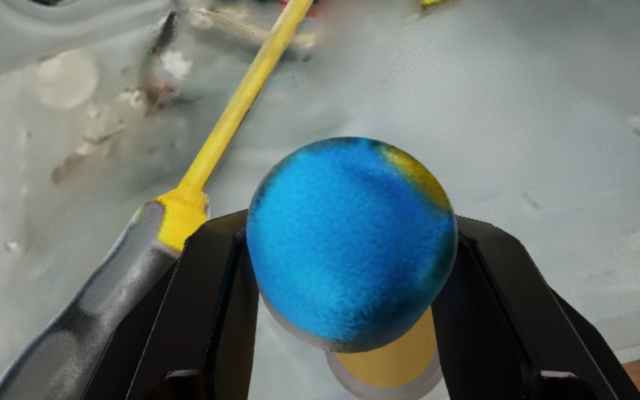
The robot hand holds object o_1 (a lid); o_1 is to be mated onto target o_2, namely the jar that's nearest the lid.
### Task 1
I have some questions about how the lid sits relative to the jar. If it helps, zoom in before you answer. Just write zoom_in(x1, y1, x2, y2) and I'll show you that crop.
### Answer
zoom_in(190, 80, 510, 400)
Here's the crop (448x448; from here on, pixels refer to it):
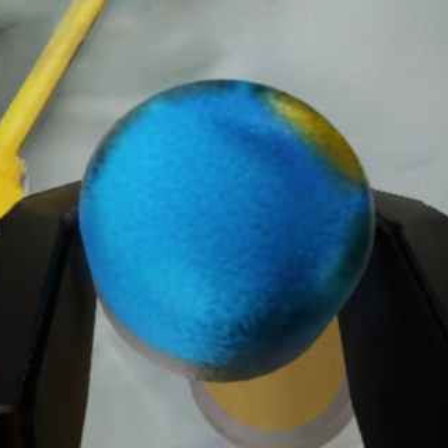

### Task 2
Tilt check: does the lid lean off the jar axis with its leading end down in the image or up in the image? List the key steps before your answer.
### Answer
Leading end at (217, 256)
10 mm back along its center line: (222, 225)
If it were straight, that would be at (207, 237)
The difference has a component of 11.8 px up in the image
At about 8.07 px/mm, that's 11.8 / 8.07 = 1.5 mm
Its top leans asin(1.5 / 10) = 9° that way, so its leading end points down in the image
Final answer: down

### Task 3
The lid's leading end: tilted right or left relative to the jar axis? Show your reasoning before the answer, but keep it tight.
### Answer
Leading end at (217, 256)
10 mm back along its center line: (222, 225)
If it were straight, that would be at (207, 237)
The difference has a component of 15.3 px right
At about 8.27 px/mm, that's 15.3 / 8.27 = 1.9 mm
Its top leans asin(1.9 / 10) = 11° that way, so its leading end points left
Final answer: left

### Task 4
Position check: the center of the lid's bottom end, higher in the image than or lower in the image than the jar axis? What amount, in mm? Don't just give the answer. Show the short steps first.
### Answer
Leading end at (217, 256), jar at (270, 351)
Gap along the axis ≈ 20.5 mm
Pushed straight on, it lands at (232, 284)
Its miss has a component of 67.5 px up in the image
Scale that way ≈ 6.44 px/mm
Offset = 67.5 / 6.44 = 10.5 mm
Final answer: higher, 10.5 mm

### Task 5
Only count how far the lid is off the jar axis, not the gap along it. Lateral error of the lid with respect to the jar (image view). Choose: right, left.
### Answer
Left

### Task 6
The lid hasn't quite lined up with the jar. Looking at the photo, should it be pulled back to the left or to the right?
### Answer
It should be pulled back to the right.
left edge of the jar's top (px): (183, 352)
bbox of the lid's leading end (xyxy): [92, 148, 341, 383]
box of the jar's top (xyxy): [184, 265, 360, 444]
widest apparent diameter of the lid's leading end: 251 px
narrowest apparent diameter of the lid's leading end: 233 px
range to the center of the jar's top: 11.1 cm
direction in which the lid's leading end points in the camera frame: [-0.02, 0.48, 0.88]
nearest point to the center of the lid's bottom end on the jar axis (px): (263, 335)
